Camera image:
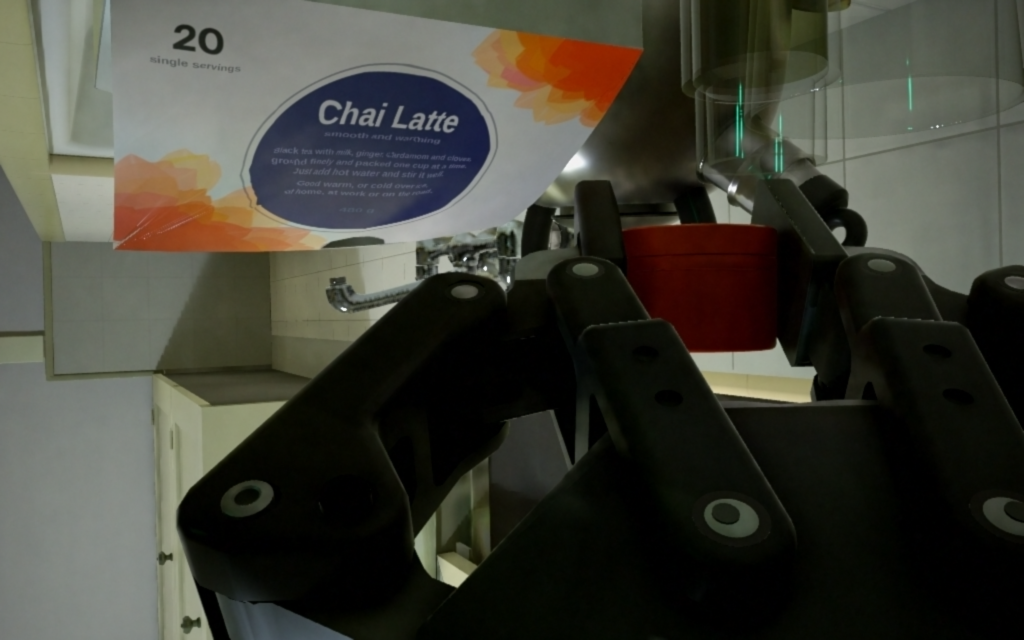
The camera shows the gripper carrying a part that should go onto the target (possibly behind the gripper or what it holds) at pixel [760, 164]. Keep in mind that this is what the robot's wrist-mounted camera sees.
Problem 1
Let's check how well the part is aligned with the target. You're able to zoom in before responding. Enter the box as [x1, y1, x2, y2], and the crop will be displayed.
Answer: [430, 0, 990, 560]
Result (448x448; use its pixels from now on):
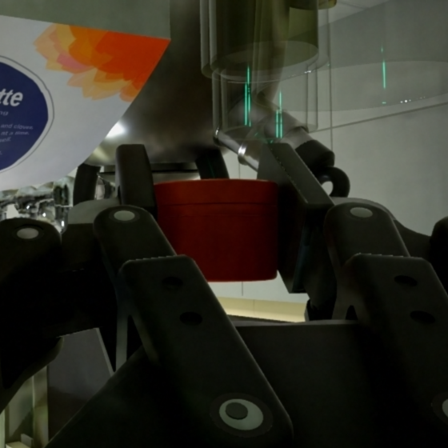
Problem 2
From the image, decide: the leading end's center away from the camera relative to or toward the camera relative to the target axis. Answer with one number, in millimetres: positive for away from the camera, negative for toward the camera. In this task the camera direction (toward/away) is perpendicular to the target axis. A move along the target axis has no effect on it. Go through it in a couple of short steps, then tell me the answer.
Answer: Leading end at x=208, y=185, target at x=264, y=131
Gap along the axis ≈ 14.9 mm
Pushed straight on, it lands at x=207, y=123
Its miss has a component of 12.0 px toward the camera
Scale that way ≈ 0.7 px/mm
Offset = 12.0 / 0.7 = 17.1 mm
Final answer: -17.1
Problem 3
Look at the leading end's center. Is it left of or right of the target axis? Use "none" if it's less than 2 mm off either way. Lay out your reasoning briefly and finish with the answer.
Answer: Leading end at x=208, y=185, target at x=264, y=131
Gap along the axis ≈ 14.9 mm
Pushed straight on, it lands at x=207, y=123
Its miss has a component of 56.8 px left
Scale that way ≈ 4.14 px/mm
Offset = 56.8 / 4.14 = 13.7 mm
Final answer: Left
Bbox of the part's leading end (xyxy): [142, 178, 277, 191]
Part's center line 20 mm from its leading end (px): x=209, y=268
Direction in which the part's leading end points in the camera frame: [-0.01, -1.00, -0.01]
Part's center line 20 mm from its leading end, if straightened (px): x=209, y=268
